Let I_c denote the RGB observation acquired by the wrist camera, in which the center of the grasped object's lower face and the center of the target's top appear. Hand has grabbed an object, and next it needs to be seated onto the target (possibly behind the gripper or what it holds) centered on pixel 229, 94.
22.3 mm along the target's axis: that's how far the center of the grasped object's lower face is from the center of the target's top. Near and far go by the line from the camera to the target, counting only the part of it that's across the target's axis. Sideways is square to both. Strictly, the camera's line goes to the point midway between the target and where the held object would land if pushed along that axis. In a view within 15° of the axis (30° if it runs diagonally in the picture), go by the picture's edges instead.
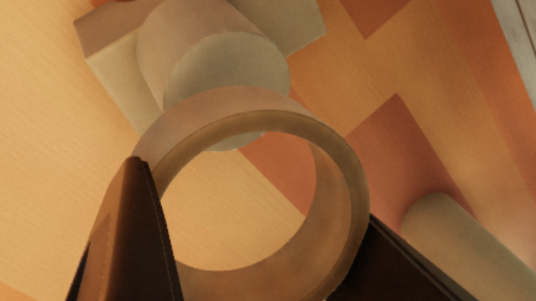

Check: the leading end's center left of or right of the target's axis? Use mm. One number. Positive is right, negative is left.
-10.1
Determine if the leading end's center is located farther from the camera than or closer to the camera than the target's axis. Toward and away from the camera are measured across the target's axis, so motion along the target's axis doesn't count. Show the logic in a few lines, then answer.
Leading end at x=232, y=191, target at x=229, y=94
Gap along the axis ≈ 22.3 mm
Pushed straight on, it lands at x=197, y=131
Its miss has a component of 12.7 px farther from the camera
Scale that way ≈ 3.89 px/mm
Offset = 12.7 / 3.89 = 3.3 mm
So: farther
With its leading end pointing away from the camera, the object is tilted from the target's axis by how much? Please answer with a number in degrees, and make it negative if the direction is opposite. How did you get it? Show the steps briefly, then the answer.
Leading end at x=232, y=191
10 mm back along its center line: x=247, y=216
If it were straight, that would be at x=252, y=225
The difference has a component of 9.0 px closer to the camera
At about 4.27 px/mm, that's 9.0 / 4.27 = 2.1 mm
Its back end leans asin(2.1 / 10) = 12° that way, so its leading end points farther from the camera
So: 12
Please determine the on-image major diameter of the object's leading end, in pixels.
221
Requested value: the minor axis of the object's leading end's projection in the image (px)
192
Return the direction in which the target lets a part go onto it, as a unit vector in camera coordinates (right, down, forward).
[-0.36, -0.47, 0.80]
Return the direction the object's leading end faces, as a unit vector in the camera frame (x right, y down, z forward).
[-0.29, -0.30, 0.91]
